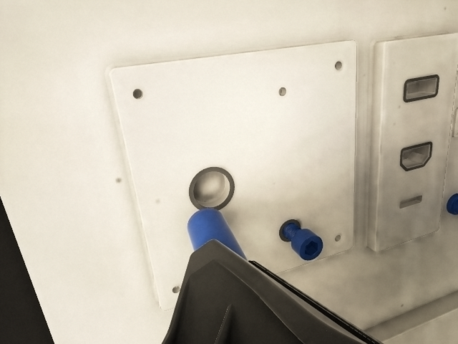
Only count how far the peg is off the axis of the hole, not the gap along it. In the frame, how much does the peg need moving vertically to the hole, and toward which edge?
9.4 mm, toward the top edge

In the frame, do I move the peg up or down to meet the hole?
up

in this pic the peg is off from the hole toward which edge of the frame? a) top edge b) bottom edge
b

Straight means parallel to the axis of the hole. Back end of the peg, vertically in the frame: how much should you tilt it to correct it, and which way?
4.4°, up

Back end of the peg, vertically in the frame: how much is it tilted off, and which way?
4.4°, down

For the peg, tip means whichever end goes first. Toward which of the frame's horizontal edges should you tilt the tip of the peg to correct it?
Toward the bottom edge

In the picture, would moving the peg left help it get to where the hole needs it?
No
